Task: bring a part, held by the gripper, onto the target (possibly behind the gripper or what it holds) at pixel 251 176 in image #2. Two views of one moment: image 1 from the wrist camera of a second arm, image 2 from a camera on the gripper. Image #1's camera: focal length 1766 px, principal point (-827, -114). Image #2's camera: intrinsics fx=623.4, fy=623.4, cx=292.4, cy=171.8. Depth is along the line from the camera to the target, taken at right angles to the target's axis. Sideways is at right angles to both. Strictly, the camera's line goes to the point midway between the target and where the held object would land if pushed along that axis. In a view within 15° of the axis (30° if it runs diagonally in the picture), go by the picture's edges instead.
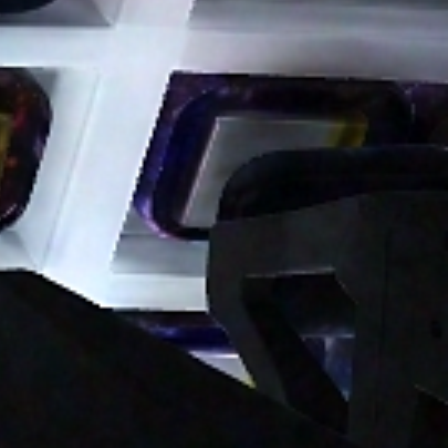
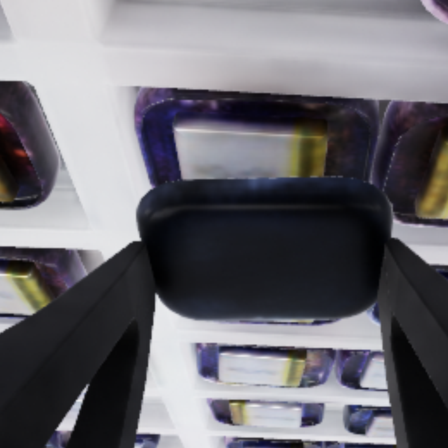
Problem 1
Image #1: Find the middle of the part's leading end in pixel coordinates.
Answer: (336, 242)
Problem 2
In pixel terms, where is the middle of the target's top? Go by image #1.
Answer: (275, 177)
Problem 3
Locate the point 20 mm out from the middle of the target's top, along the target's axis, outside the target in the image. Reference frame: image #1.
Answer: (333, 242)
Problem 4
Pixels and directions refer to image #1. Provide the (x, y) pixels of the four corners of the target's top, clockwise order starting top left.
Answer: (219, 116), (374, 121), (330, 235), (180, 230)
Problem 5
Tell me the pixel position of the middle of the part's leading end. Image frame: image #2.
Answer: (267, 252)
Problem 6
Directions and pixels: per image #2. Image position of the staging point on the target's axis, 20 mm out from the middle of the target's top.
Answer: (244, 263)
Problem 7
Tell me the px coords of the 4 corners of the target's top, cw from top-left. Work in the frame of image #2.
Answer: (170, 128), (329, 135), (319, 216), (185, 210)
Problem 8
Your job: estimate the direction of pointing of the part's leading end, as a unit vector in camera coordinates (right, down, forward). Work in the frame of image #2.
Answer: [0.00, -0.66, 0.75]
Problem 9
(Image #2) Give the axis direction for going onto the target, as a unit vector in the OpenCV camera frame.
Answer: [0.03, -0.79, 0.61]
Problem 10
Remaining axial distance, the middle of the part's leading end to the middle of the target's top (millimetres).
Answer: 15.7 mm
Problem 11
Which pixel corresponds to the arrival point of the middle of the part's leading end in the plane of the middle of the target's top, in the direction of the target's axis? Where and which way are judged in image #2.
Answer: (271, 186)
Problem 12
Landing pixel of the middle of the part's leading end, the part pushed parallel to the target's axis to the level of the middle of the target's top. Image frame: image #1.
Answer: (291, 190)
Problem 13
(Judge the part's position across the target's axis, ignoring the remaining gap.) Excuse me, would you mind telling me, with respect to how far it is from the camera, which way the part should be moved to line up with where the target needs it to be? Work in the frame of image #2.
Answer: Nearer the camera
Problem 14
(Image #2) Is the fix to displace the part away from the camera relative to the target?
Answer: No
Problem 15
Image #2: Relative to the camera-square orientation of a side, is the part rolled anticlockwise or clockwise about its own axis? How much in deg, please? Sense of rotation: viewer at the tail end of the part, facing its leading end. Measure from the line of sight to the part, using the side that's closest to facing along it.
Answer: 4.7° anticlockwise
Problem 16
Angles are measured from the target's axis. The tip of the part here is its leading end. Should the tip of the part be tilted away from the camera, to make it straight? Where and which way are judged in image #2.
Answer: No
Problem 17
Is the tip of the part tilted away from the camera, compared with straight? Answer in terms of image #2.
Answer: Yes
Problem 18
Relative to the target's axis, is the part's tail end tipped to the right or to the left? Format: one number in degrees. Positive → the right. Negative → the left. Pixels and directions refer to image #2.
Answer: 0.7
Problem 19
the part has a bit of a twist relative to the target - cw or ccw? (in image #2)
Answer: ccw
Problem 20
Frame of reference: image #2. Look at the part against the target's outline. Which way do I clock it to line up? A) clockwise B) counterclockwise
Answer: A
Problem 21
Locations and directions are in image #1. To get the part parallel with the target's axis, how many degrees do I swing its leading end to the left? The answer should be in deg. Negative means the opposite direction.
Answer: -8.4
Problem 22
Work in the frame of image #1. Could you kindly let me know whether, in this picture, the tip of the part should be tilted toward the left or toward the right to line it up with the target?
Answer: The tip should be tilted toward the right.
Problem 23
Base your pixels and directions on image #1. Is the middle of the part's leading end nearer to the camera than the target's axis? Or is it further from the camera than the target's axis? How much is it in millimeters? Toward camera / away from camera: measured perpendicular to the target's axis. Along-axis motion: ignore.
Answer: 5.0 mm further
